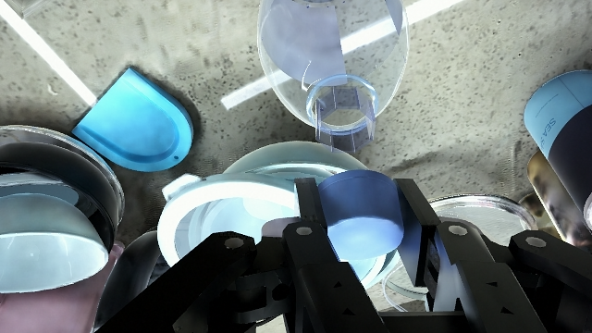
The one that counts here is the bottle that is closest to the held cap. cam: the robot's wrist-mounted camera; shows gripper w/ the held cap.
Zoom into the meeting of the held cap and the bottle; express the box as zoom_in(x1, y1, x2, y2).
zoom_in(270, 80, 470, 280)
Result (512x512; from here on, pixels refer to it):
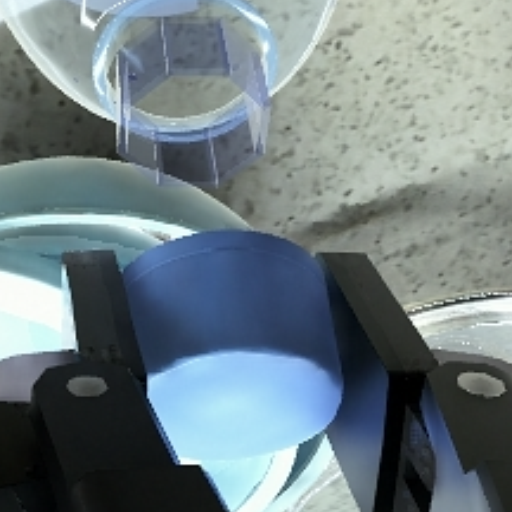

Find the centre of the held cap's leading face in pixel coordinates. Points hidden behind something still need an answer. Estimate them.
[216, 295]

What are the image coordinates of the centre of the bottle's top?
[193, 130]

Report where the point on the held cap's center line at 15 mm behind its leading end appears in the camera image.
[228, 387]

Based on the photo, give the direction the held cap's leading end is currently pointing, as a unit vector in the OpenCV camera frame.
[-0.02, -0.77, 0.63]

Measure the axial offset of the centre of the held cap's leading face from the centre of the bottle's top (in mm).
30.1 mm

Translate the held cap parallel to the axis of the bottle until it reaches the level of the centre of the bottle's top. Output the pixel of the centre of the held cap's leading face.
[197, 163]

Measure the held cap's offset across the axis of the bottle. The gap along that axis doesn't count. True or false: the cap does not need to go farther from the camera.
True

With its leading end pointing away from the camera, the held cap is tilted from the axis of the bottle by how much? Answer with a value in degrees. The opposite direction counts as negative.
-10

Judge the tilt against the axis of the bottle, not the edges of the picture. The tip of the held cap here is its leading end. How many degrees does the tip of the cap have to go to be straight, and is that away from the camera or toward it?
10°, away from the camera
